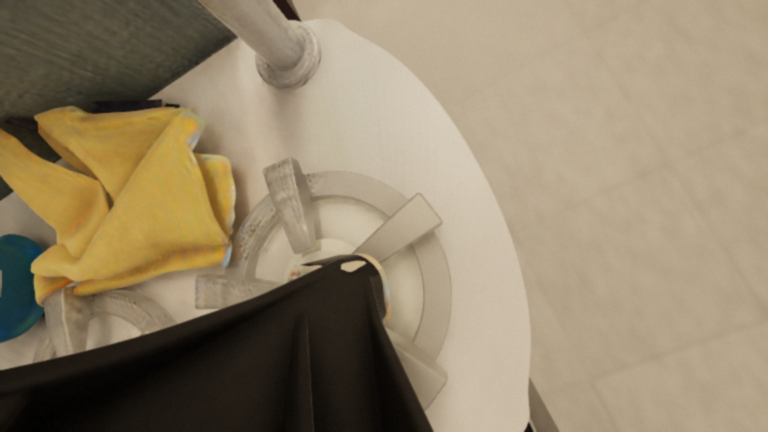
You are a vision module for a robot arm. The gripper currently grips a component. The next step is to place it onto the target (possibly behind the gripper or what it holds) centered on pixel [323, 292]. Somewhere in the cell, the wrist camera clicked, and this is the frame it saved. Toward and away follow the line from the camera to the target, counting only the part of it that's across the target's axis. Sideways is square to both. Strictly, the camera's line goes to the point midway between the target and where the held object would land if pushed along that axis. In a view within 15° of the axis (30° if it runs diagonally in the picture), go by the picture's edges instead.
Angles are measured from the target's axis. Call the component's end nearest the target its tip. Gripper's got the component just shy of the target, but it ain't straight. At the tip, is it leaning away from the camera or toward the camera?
Toward
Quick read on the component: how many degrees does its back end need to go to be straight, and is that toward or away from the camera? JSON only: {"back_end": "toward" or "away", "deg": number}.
{"back_end": "toward", "deg": 27.7}
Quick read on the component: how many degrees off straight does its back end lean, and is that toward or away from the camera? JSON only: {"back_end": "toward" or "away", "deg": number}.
{"back_end": "away", "deg": 27.7}
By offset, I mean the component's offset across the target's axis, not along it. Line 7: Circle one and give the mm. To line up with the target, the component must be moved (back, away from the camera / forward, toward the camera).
Back, away from the camera, 29 mm
